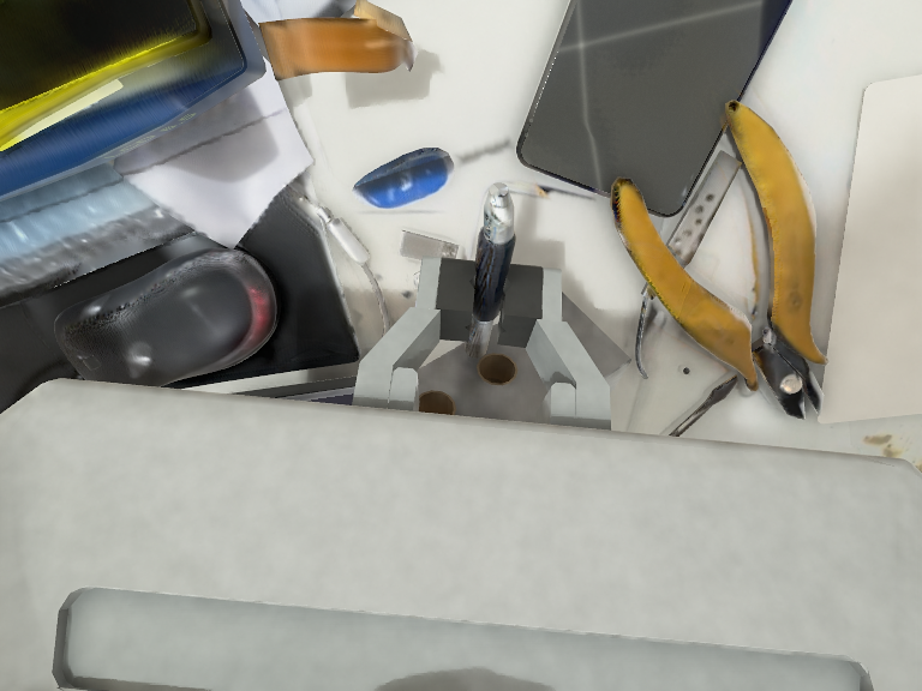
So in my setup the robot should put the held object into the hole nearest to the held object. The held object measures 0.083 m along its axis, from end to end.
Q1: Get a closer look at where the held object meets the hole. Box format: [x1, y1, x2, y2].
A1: [410, 280, 540, 410]
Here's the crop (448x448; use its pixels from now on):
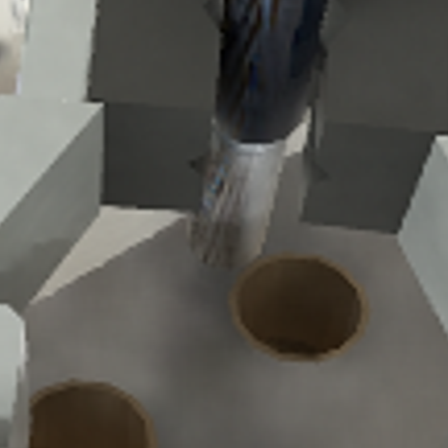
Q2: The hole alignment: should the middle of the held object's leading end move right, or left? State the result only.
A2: right
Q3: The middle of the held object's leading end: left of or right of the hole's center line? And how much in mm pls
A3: 8.7 mm left
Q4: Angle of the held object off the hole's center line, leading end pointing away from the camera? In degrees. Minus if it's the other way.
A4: +8.5
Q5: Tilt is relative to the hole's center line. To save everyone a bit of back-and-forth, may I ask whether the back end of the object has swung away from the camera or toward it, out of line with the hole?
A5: Toward
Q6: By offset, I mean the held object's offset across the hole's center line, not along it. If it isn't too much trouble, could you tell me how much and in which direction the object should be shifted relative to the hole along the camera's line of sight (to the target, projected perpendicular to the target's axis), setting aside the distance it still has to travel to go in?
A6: 3.1 mm toward the camera
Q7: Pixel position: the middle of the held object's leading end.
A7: [224, 240]
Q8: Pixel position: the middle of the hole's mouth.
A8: [299, 305]
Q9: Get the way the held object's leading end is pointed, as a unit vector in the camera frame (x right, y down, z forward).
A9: [-0.03, 0.42, 0.91]
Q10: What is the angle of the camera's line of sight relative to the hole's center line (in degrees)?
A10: 31.3
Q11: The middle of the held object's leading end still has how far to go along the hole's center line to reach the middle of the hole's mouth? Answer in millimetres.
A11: 5.2 mm
